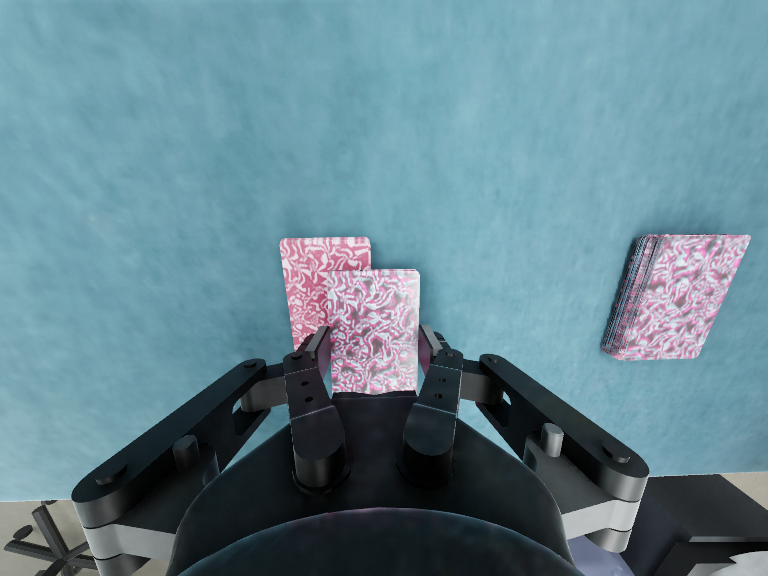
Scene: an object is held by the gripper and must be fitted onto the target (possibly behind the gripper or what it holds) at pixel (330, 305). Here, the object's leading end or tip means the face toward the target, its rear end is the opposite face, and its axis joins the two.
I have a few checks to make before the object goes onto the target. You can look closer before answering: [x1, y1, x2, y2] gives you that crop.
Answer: [240, 140, 510, 410]
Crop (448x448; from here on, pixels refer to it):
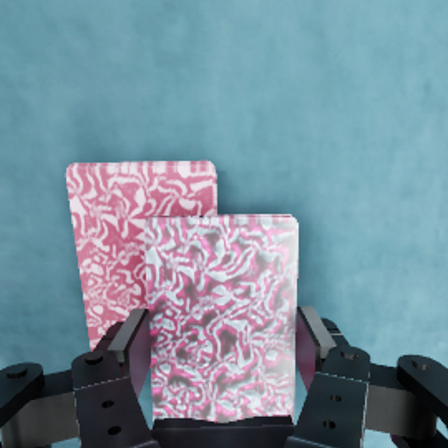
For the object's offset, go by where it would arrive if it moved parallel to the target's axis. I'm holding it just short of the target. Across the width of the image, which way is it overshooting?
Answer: To the right.
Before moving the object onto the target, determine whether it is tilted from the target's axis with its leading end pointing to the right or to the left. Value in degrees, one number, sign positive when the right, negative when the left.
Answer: 2
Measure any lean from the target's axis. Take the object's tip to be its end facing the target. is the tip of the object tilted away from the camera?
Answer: yes
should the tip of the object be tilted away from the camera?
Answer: no
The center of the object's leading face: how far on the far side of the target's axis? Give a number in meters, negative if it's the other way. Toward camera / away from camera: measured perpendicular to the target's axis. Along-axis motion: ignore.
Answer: 0.009
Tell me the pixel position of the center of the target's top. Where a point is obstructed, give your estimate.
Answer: (149, 275)
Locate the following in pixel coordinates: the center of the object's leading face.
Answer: (222, 326)
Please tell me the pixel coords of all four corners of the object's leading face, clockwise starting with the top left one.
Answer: (144, 215), (295, 214), (292, 424), (155, 429)
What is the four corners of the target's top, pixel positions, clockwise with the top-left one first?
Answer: (62, 166), (216, 164), (222, 366), (92, 369)
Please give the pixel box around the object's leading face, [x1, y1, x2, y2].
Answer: [144, 214, 295, 429]
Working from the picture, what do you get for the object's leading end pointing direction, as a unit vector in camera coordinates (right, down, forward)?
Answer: [-0.04, -0.17, 0.99]
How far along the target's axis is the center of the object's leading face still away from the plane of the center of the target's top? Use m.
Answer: 0.013 m
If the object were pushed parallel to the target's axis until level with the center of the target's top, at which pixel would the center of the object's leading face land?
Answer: (222, 311)
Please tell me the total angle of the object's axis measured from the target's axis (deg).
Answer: 7 degrees
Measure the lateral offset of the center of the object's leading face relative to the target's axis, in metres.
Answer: 0.035 m
